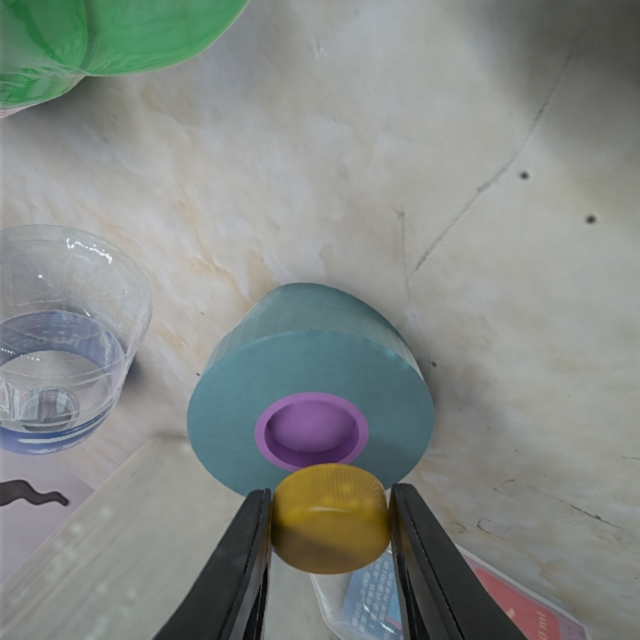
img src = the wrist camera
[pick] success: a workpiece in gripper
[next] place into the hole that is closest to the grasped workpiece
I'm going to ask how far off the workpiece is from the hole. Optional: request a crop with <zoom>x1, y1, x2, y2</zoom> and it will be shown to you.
<zoom>230, 360, 460, 590</zoom>
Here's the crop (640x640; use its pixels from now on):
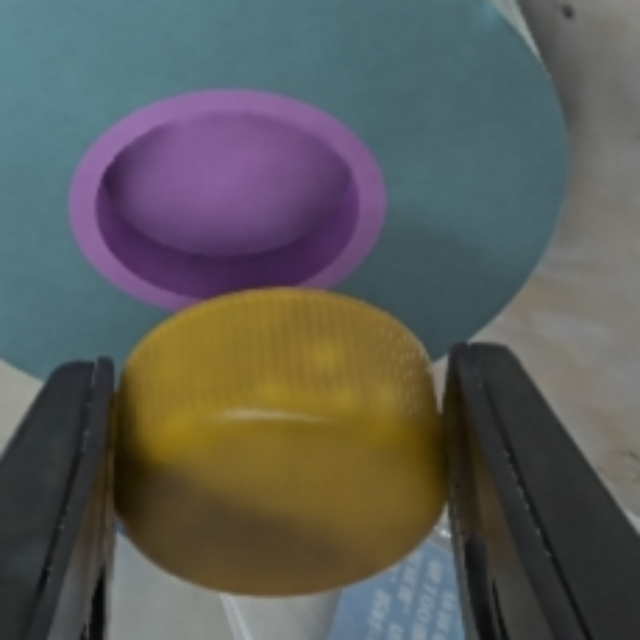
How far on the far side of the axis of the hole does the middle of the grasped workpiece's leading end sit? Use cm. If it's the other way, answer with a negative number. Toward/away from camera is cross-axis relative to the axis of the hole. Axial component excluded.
-0.21
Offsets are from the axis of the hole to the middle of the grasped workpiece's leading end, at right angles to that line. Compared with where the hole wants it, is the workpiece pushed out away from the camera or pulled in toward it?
Pulled in
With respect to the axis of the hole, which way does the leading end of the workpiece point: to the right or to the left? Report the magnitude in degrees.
0°
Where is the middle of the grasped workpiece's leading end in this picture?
(276, 393)
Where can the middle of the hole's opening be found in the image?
(227, 211)
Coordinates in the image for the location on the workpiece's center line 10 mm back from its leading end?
(282, 501)
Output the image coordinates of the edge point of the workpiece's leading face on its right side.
(433, 387)
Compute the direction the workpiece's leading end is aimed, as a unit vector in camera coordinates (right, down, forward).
[-0.03, -0.48, 0.87]
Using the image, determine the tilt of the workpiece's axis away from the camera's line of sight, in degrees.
56
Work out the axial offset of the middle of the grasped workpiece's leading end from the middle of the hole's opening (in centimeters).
2.45
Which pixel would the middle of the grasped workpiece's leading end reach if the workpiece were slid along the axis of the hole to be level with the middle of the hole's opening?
(265, 197)
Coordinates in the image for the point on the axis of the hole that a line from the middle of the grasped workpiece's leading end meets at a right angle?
(230, 409)
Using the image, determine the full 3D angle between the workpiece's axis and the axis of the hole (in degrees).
0
